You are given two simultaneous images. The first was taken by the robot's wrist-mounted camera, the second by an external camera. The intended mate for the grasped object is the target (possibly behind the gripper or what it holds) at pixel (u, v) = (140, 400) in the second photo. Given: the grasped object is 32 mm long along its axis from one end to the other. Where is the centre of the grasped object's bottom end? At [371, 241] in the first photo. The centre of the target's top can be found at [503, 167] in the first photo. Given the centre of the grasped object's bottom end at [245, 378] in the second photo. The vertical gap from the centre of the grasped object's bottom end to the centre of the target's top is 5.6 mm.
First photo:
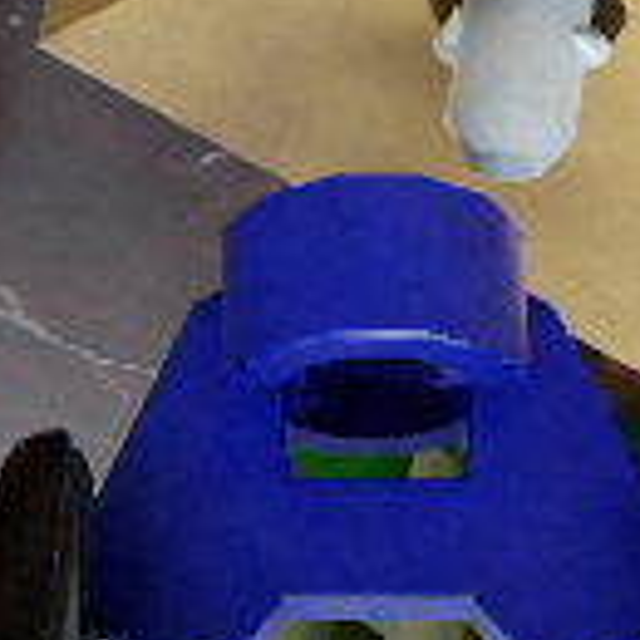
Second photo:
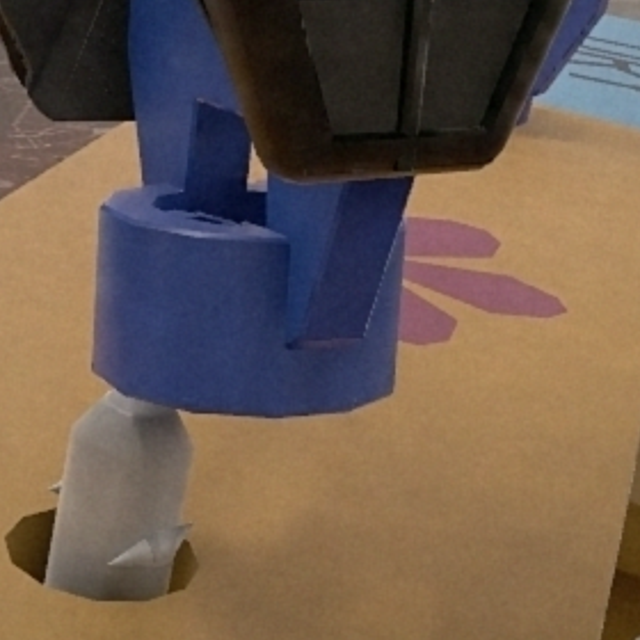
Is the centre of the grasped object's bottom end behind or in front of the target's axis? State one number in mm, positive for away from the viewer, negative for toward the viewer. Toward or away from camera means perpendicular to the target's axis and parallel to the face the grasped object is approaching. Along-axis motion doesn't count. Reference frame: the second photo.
-5.8

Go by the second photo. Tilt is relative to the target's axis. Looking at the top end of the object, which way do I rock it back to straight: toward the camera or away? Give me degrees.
Toward the camera, 7°

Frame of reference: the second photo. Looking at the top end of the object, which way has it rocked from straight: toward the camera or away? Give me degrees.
Away from the camera, 7°
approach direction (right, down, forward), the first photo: [0.16, -0.92, 0.35]
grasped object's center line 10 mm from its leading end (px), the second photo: [254, 240]
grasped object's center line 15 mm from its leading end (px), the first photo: [374, 435]
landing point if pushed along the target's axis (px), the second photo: [231, 449]

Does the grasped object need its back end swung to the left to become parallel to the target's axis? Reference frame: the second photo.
no
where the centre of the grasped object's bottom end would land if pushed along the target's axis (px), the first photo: [383, 172]
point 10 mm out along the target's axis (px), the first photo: [484, 295]

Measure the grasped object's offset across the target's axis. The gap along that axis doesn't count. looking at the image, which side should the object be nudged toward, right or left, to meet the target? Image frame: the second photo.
left

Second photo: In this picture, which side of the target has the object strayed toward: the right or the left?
It has strayed toward the right.
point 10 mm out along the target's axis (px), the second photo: [163, 275]

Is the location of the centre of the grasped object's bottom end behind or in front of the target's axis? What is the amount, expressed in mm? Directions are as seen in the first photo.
behind, 3.7 mm
